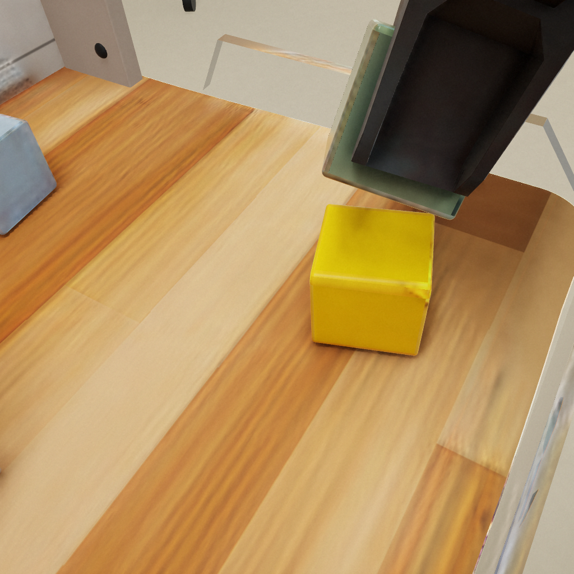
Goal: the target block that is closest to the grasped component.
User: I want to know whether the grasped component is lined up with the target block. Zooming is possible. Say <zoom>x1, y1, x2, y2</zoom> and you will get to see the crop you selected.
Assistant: <zoom>220, 70, 470, 320</zoom>
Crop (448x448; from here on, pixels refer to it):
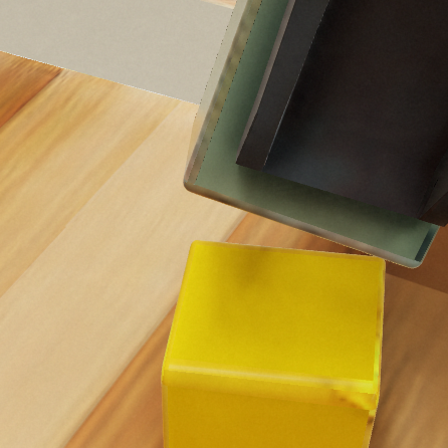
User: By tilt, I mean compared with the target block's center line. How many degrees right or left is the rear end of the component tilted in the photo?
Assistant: 17° right.
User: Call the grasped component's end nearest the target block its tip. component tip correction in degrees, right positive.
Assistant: 17
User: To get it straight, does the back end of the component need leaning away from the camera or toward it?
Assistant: Toward the camera
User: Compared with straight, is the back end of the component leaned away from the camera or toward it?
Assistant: Away from the camera
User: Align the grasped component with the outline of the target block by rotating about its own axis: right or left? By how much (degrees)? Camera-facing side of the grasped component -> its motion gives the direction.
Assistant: 3° left
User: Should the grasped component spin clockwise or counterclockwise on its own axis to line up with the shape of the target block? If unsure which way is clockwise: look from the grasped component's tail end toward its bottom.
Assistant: clockwise
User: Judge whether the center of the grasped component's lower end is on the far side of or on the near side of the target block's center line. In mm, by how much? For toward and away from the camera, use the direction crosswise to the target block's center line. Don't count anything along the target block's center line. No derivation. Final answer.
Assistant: 0.3 mm to the far side
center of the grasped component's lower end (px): (293, 197)
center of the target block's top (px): (278, 308)
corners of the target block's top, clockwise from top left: (190, 233), (388, 252), (381, 395), (159, 369)
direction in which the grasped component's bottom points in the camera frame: [-0.31, 0.83, 0.46]
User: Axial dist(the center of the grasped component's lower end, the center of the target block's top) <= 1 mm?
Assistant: no
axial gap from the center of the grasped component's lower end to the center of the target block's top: 19.9 mm
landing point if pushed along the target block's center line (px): (282, 307)
